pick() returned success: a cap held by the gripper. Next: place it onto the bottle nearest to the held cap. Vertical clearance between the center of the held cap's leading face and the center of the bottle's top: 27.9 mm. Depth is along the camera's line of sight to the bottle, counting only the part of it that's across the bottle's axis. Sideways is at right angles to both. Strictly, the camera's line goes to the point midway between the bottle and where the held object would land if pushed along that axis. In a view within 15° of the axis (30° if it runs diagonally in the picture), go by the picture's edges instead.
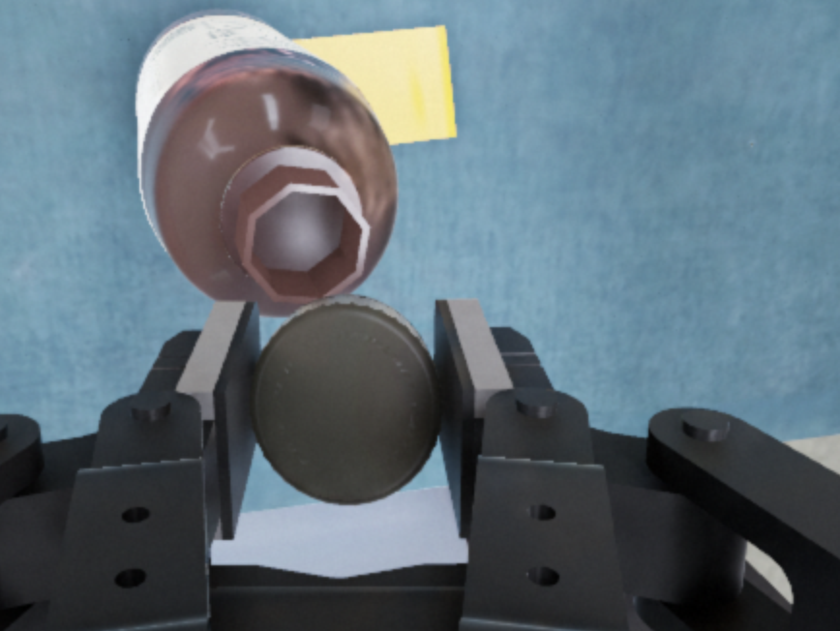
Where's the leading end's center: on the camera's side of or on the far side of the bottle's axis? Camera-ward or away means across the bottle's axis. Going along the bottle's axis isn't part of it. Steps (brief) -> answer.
Leading end at x=348, y=385, bottle at x=306, y=245
Gap along the axis ≈ 27.9 mm
Pushed straight on, it lands at x=316, y=323
Its miss has a component of 72.7 px away from the camera
Scale that way ≈ 4.79 px/mm
Offset = 72.7 / 4.79 = 15.2 mm
Answer: Far side
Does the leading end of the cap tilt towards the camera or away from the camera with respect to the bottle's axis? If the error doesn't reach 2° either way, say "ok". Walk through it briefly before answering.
Leading end at x=348, y=385
10 mm back along its center line: x=346, y=395
If it were straight, that would be at x=362, y=413
The difference has a component of 20.6 px towards the camera
At about 5.58 px/mm, that's 20.6 / 5.58 = 3.7 mm
Its back end leans asin(3.7 / 10) = 22° that way, so its leading end points away from the camera
Answer: Away
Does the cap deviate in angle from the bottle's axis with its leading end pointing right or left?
Right
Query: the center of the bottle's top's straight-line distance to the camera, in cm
17.7 cm
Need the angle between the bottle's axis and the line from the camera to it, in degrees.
20
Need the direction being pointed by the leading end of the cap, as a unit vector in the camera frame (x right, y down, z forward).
[0.03, 0.01, 1.00]
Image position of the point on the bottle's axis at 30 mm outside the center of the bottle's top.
x=340, y=300
